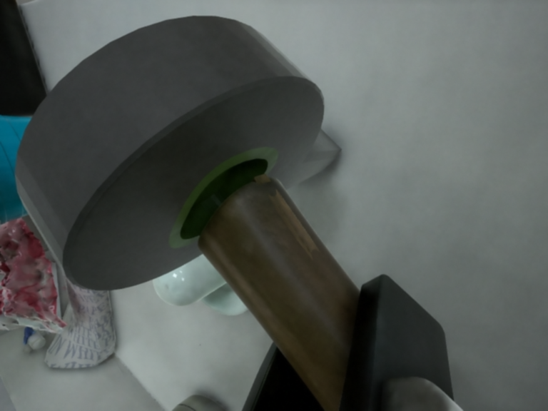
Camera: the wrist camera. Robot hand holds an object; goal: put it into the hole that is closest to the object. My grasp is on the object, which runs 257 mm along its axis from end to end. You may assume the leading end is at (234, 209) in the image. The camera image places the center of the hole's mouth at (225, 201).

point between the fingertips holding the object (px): (348, 324)
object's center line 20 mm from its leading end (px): (274, 259)
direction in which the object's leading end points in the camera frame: [-0.63, -0.75, 0.21]
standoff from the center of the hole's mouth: 3 mm
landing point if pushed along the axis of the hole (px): (228, 202)
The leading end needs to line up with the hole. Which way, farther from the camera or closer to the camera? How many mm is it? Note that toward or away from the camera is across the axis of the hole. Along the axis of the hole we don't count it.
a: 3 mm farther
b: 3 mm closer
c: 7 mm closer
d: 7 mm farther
b
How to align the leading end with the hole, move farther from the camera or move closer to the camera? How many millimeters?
3 mm closer
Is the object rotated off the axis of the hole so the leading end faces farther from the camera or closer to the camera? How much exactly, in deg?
0°
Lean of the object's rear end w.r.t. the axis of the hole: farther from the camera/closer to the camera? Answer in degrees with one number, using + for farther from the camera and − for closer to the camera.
0
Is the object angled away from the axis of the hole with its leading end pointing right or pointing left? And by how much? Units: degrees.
1° right
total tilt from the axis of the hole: 1°
